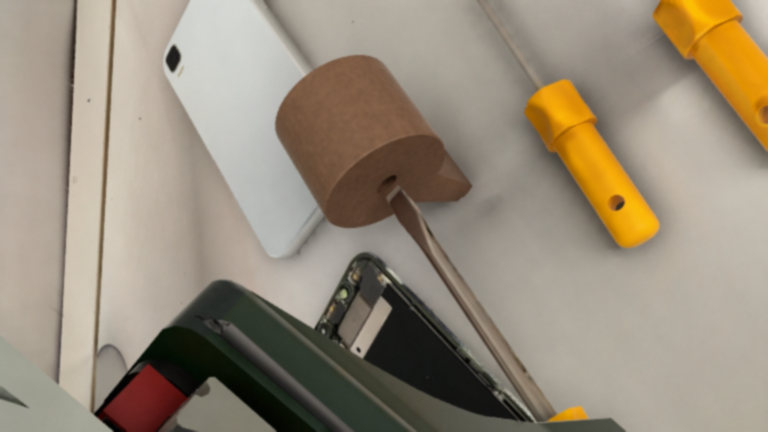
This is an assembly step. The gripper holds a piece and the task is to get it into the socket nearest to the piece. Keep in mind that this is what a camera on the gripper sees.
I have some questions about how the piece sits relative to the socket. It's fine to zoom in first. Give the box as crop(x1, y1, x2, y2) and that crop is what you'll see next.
crop(340, 150, 470, 280)
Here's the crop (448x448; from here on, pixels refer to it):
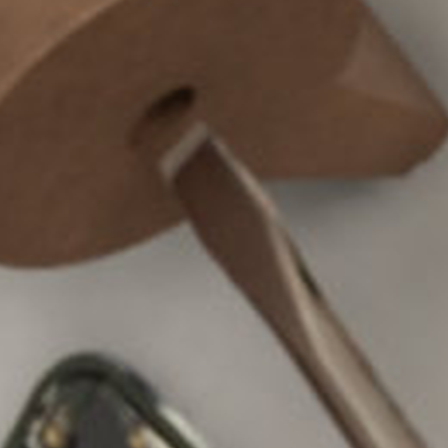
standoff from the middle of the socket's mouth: 3.7 mm
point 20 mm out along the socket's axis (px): [274, 285]
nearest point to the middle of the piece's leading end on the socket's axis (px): [181, 147]
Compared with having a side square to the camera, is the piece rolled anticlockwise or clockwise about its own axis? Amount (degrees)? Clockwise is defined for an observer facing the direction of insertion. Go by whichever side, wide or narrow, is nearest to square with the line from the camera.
anticlockwise, 21°
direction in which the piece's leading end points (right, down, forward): [-0.47, -0.72, 0.50]
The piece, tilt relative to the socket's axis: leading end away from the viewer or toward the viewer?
away
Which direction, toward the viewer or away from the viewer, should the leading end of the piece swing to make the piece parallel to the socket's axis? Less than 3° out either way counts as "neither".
toward
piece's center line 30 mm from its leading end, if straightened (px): [357, 405]
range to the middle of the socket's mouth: 21.2 cm
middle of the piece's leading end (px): [181, 143]
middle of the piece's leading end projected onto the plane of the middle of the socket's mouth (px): [161, 113]
